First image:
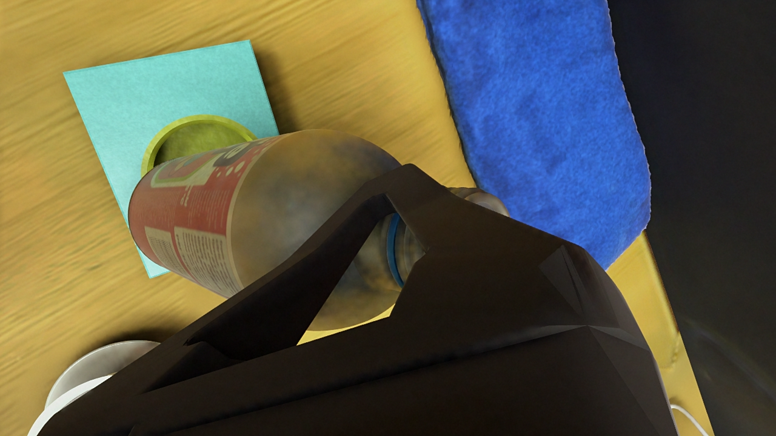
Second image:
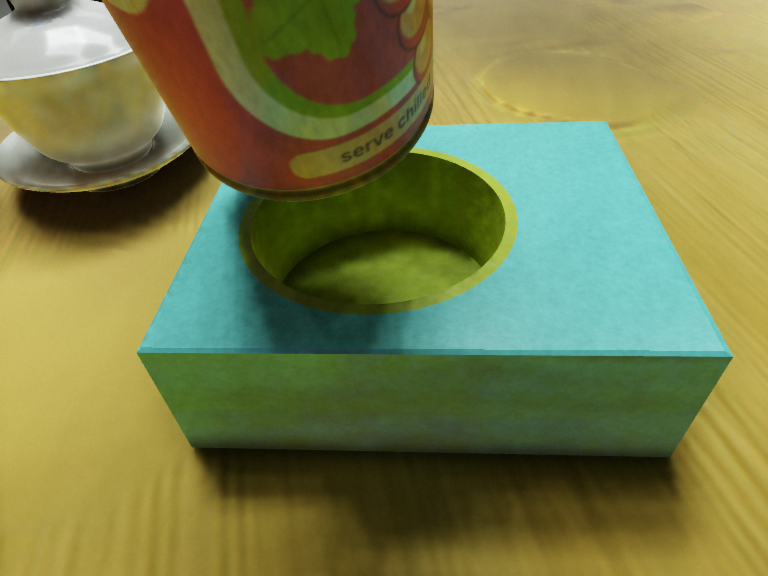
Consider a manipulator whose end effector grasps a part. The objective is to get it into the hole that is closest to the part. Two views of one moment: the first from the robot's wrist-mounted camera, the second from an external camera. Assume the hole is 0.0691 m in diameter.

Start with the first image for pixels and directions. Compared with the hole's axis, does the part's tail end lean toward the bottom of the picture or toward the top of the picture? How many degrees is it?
Up, 3 degrees
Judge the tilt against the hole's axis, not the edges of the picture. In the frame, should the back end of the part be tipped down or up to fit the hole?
down
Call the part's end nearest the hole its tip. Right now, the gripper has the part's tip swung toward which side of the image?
Left
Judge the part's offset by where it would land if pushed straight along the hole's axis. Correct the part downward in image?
No
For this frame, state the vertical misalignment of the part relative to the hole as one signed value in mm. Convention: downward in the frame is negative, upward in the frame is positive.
-20.5 mm
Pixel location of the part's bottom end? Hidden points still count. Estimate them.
(193, 214)
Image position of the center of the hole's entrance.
(210, 176)
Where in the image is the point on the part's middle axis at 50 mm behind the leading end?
(228, 218)
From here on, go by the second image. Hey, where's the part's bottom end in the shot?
(310, 103)
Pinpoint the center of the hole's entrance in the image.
(377, 214)
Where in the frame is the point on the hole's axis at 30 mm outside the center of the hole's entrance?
(369, 110)
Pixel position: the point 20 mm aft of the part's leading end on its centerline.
(291, 37)
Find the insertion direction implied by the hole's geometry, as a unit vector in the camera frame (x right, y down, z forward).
[0.05, 0.72, 0.69]
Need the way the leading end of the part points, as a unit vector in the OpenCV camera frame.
[0.10, 0.46, 0.88]
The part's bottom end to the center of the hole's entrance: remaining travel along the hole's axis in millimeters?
25.3 mm
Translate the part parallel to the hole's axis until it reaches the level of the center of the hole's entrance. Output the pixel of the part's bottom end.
(323, 185)
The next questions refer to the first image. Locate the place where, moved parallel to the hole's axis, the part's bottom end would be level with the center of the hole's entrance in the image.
(194, 209)
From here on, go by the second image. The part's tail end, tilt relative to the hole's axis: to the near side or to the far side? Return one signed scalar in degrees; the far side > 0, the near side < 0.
-19
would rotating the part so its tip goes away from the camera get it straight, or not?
no
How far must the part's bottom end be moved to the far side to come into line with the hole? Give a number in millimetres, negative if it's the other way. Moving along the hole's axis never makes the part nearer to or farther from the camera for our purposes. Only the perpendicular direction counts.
-17.9
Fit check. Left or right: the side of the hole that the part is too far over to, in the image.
Left
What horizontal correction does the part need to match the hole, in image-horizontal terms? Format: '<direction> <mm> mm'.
right 14.3 mm
